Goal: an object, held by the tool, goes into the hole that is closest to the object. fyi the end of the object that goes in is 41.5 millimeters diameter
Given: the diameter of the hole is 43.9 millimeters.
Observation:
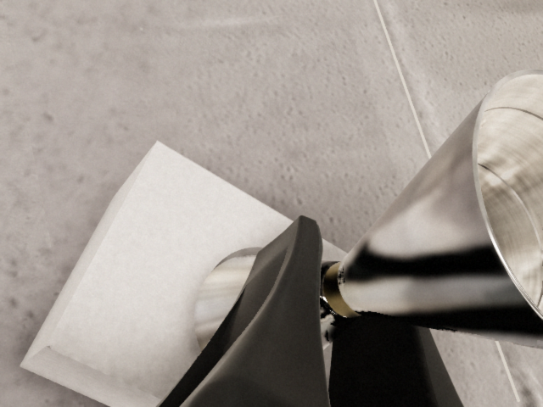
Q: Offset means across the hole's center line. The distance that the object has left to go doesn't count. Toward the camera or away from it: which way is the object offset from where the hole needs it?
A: Toward
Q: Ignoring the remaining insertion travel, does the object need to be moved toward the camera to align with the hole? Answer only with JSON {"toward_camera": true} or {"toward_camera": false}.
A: {"toward_camera": false}
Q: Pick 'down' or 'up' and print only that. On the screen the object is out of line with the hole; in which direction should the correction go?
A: up
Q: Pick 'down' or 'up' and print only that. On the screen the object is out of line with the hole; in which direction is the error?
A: down
